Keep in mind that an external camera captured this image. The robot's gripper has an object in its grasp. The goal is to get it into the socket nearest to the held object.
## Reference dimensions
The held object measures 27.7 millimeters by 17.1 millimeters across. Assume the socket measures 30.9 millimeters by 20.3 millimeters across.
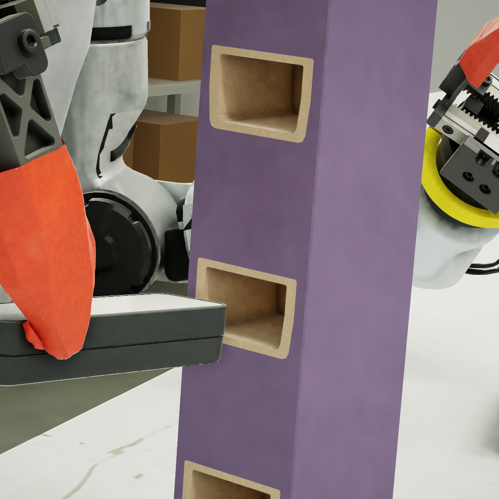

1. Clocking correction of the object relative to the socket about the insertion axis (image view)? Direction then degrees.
CW 4 deg
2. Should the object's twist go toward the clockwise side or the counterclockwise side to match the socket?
clockwise
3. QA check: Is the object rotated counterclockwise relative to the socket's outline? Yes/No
Yes
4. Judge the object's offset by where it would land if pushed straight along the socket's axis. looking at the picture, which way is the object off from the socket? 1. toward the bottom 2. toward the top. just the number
1
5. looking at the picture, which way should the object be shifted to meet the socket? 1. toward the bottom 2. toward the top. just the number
2
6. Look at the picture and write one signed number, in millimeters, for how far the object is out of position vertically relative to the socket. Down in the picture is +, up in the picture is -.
+2.1 mm
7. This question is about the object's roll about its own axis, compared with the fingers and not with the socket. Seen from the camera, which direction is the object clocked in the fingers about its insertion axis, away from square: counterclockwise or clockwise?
clockwise
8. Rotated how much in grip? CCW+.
-10°
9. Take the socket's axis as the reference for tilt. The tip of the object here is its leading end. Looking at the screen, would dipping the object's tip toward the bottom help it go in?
No
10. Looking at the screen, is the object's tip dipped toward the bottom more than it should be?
Yes
